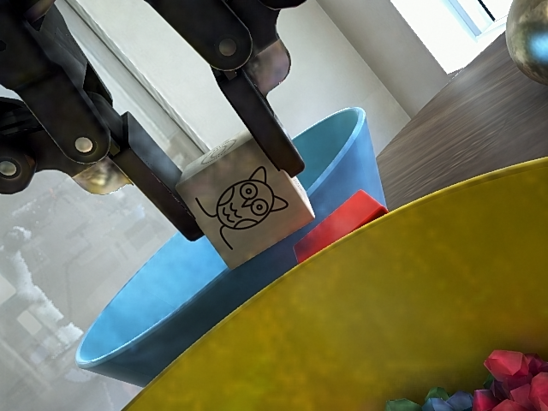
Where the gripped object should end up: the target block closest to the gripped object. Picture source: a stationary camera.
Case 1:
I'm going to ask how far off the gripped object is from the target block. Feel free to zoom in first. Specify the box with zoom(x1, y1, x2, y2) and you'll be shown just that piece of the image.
zoom(120, 110, 420, 410)
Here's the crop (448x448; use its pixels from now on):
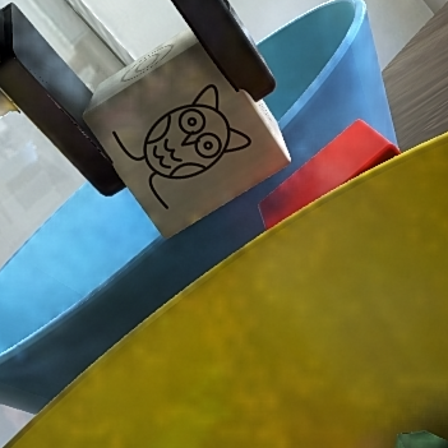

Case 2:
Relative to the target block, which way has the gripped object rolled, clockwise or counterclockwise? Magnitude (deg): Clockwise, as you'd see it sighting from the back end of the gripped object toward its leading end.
clockwise, 4°

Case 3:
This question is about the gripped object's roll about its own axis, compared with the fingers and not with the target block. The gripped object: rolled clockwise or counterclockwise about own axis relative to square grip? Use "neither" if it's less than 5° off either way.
neither

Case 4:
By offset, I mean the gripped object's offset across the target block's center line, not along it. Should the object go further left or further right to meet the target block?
right

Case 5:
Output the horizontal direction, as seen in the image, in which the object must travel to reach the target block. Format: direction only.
right

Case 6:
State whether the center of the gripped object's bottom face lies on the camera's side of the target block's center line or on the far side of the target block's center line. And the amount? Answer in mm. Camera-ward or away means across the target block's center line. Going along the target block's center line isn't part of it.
far side, 15.8 mm

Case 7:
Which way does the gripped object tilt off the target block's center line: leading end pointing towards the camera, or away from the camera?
away

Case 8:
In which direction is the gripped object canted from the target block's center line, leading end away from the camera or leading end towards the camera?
away

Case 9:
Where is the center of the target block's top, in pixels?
[317, 176]

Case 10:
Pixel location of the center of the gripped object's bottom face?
[225, 178]

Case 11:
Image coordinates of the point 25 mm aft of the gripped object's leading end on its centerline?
[160, 81]

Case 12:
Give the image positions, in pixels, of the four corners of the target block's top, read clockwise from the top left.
[255, 204], [359, 115], [392, 141], [269, 246]

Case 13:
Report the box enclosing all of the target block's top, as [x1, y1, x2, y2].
[255, 115, 392, 246]

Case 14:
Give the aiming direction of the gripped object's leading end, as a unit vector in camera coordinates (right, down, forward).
[0.54, 0.80, 0.26]

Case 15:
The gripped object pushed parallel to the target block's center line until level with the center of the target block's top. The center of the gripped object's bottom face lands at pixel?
[251, 207]

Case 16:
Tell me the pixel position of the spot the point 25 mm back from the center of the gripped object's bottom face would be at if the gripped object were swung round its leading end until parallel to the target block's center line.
[146, 91]
